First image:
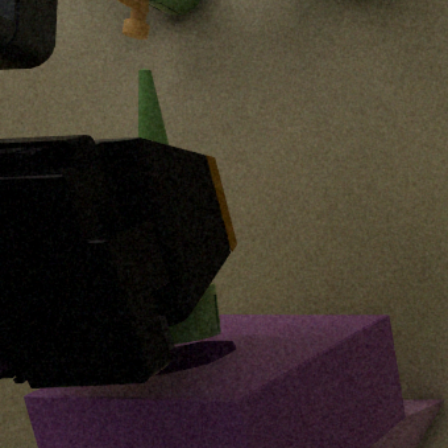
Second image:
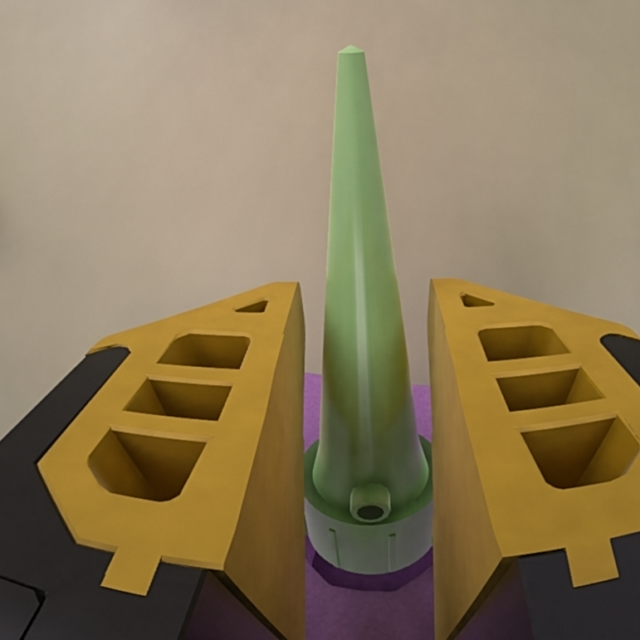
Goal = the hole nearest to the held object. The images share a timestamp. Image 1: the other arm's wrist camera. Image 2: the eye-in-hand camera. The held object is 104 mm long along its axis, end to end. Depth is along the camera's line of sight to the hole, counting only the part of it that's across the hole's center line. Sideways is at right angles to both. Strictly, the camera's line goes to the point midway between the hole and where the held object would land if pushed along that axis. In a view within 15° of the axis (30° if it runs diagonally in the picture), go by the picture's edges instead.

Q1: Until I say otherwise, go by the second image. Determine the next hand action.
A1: Swing the held object's back end 8 degrees to the near side, pivoting on its leading end. Shift the held object 2.7 mm to the far side. Then guide it straight in.
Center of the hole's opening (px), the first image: (184, 356)
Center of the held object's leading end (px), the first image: (176, 338)
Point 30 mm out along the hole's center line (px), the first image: (167, 284)
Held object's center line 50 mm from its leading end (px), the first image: (161, 210)
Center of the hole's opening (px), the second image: (371, 527)
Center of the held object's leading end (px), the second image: (372, 522)
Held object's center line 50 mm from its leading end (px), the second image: (366, 361)
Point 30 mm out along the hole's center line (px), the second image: (367, 466)
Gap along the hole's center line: 8.6 mm
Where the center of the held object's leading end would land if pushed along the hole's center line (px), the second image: (373, 537)
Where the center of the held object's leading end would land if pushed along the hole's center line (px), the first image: (181, 359)
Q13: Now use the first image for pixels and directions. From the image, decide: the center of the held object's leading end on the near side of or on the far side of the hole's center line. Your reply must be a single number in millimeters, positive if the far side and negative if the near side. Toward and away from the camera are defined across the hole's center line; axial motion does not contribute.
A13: -2.5
